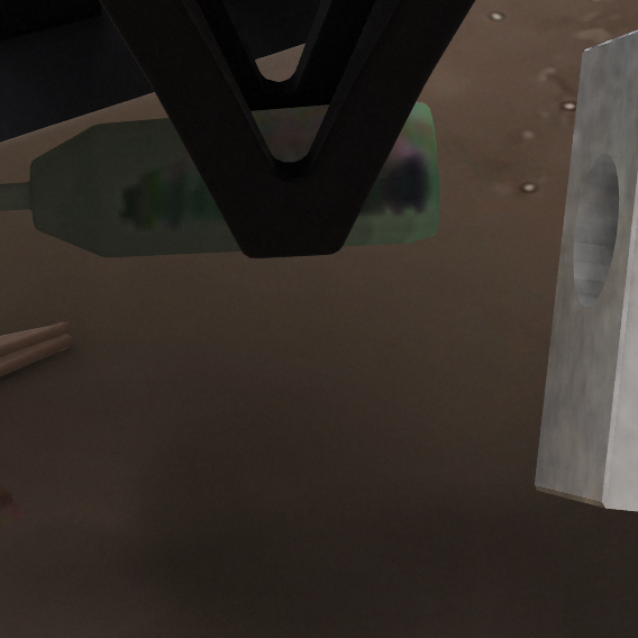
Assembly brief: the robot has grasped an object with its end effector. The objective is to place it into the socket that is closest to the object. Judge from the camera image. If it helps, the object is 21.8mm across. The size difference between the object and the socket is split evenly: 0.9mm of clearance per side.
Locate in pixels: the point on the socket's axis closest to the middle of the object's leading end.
(433, 209)

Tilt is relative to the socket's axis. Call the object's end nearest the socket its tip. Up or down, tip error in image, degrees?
Up 11°

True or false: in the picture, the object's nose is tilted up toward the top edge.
True

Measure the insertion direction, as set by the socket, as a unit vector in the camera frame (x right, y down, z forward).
[0.96, 0.13, 0.26]

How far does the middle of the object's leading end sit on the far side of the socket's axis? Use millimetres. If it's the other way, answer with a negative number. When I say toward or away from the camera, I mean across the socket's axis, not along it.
4.9

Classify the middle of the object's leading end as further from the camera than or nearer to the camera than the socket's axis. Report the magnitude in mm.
further, 4.9 mm

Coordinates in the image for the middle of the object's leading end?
(432, 169)

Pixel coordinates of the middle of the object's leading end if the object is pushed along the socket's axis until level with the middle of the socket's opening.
(592, 190)

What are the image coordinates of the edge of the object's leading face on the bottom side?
(436, 237)

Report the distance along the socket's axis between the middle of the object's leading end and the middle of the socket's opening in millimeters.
25.4 mm

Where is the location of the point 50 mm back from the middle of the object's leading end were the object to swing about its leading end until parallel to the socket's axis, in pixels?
(100, 125)

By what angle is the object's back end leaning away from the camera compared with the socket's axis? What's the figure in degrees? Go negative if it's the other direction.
6

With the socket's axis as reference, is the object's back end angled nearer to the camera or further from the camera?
further

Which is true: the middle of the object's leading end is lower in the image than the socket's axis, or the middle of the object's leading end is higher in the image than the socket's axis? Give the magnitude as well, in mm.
higher, 5.9 mm

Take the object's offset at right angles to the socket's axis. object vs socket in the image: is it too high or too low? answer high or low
high

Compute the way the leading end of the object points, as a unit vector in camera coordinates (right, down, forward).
[0.99, -0.06, 0.16]

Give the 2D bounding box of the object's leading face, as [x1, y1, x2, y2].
[424, 101, 440, 237]

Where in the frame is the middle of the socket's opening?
(595, 230)
